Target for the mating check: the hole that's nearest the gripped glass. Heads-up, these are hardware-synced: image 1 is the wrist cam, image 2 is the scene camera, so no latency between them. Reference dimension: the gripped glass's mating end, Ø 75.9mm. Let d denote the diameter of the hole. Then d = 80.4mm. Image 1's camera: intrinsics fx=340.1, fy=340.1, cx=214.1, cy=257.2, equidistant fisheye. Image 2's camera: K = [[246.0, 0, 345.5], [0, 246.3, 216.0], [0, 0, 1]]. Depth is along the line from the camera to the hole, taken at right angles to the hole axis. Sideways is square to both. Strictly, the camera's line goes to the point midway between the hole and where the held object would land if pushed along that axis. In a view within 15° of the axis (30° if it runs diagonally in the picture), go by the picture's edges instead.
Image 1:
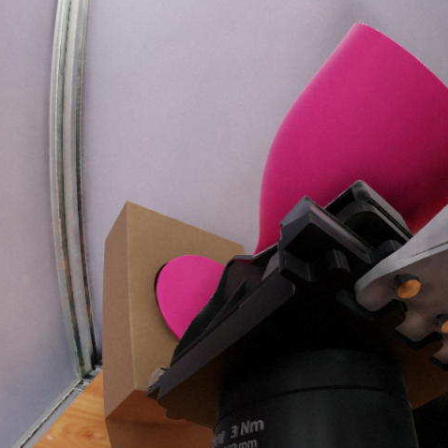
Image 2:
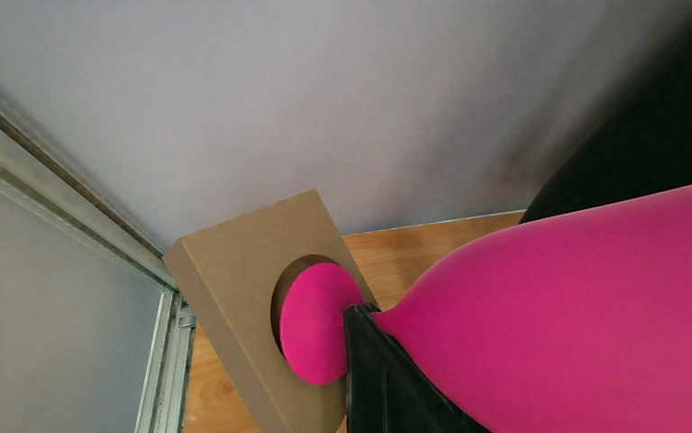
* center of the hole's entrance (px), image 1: (210, 306)
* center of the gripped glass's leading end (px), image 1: (211, 306)
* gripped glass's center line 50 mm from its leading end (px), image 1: (262, 258)
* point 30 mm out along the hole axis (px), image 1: (237, 276)
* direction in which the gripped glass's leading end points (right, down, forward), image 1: [-0.54, 0.59, 0.60]
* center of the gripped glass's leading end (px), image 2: (327, 318)
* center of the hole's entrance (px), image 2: (321, 309)
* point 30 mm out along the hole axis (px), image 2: (351, 303)
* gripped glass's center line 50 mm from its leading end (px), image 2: (387, 321)
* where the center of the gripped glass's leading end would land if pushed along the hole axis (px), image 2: (321, 319)
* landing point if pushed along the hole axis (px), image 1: (206, 311)

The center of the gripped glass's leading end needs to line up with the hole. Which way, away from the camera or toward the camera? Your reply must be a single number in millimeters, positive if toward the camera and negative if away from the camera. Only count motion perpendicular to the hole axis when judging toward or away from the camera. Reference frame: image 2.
-0.8

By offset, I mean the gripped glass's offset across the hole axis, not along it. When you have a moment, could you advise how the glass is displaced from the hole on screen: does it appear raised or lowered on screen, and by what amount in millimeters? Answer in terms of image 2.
Lowered, 6.8 mm

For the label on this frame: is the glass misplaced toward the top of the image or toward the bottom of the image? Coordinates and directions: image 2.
Bottom

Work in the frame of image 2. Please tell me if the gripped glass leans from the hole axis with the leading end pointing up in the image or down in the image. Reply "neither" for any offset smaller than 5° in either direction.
up

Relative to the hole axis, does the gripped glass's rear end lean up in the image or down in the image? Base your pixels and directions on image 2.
down

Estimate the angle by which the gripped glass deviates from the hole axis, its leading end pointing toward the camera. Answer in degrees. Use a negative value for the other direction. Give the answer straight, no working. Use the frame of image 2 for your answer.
1
